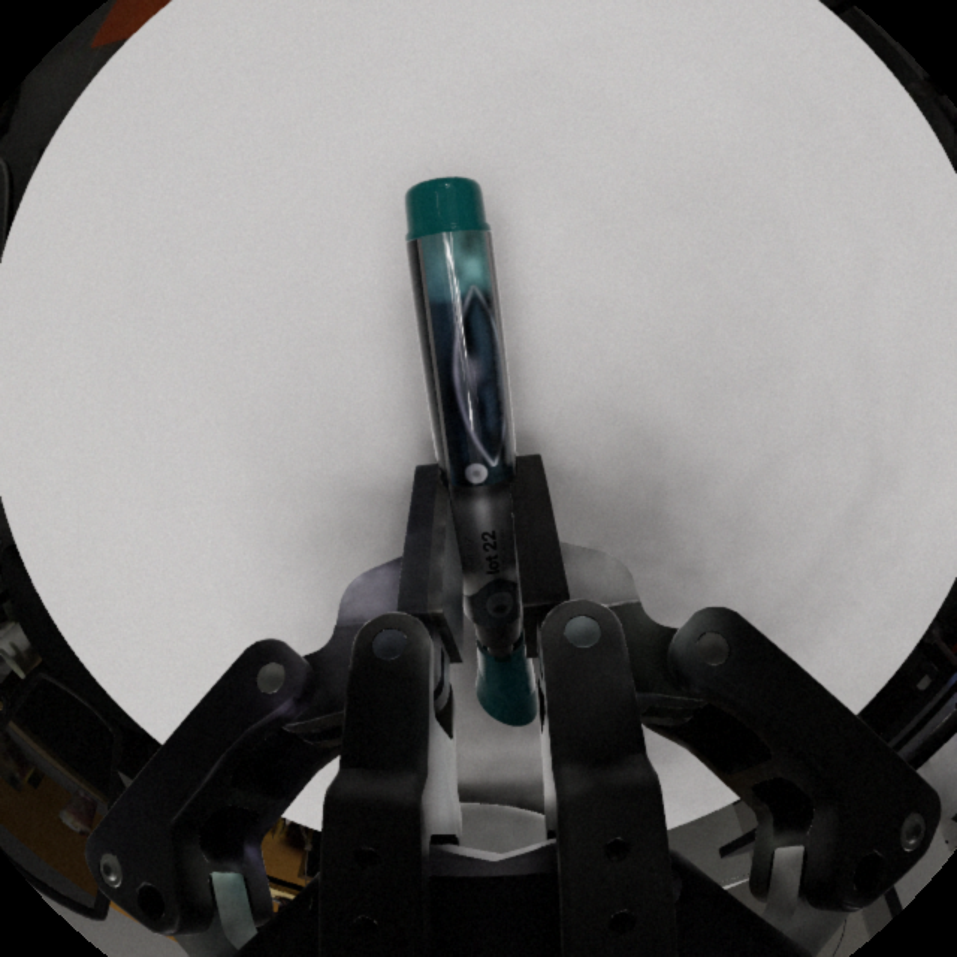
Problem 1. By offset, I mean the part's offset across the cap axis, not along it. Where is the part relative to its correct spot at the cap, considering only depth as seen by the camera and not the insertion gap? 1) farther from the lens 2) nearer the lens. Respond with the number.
2
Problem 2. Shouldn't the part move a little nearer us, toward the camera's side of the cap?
No
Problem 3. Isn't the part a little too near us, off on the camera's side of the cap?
Yes
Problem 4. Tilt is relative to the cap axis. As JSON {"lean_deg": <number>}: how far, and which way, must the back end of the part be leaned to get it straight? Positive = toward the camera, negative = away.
{"lean_deg": -4}
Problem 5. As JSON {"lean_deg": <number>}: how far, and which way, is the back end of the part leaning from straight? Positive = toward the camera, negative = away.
{"lean_deg": 4}
